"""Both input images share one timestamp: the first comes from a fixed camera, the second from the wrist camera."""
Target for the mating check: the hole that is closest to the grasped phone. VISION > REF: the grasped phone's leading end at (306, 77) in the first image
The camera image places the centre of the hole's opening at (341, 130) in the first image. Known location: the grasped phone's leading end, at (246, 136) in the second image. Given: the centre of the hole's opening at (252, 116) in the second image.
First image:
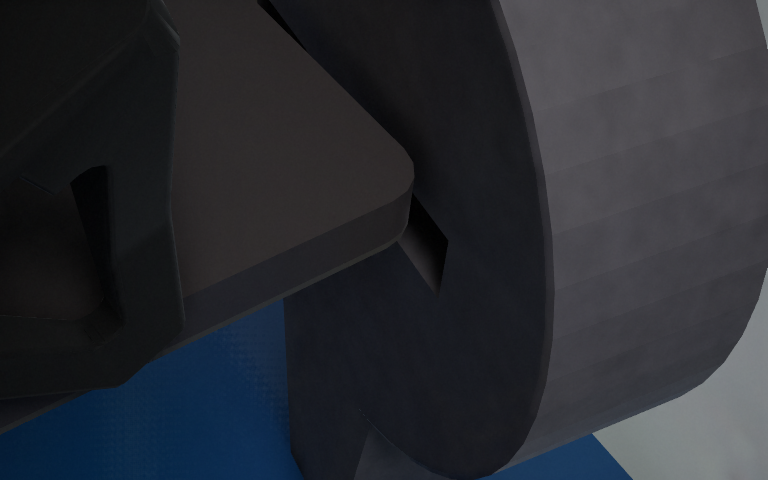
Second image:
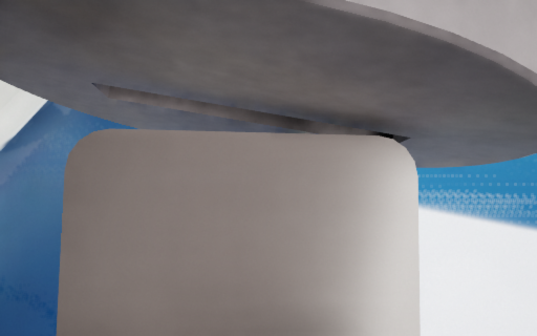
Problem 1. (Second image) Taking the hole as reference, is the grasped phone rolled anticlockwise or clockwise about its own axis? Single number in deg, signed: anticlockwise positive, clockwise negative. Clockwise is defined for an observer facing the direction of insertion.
-0.9

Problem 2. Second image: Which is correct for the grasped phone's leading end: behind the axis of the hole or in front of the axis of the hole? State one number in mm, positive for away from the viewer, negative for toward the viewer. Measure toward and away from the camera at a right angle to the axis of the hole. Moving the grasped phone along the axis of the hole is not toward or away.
-14.9

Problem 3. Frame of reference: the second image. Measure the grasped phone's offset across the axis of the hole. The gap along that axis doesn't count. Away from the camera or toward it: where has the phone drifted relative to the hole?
Toward it

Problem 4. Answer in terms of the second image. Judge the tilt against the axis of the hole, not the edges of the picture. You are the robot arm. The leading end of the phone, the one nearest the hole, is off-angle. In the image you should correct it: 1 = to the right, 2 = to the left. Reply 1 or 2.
1

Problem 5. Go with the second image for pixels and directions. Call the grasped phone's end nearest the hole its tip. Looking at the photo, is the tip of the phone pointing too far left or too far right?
It's pointing too far left.

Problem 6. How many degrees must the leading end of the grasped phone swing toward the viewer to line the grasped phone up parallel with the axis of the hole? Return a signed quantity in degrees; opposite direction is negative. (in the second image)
-0.6
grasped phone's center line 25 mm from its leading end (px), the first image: (187, 124)
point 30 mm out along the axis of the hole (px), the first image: (196, 171)
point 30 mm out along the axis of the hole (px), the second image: (233, 231)
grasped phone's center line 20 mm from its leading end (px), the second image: (244, 224)
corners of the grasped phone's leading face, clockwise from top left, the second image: (88, 127), (398, 136), (382, 143), (102, 136)
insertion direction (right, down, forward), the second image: [0.16, -0.98, 0.11]
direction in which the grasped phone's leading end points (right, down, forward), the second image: [0.01, -1.00, 0.09]
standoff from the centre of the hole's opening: 7.8 mm
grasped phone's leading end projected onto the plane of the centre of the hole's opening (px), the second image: (251, 103)
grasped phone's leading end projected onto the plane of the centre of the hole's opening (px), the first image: (344, 67)

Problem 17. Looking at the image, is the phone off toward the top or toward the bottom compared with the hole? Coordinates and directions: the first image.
It's off toward the top of the image.

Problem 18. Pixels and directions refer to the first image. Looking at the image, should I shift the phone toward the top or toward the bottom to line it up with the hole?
Shift it toward the bottom of the image.
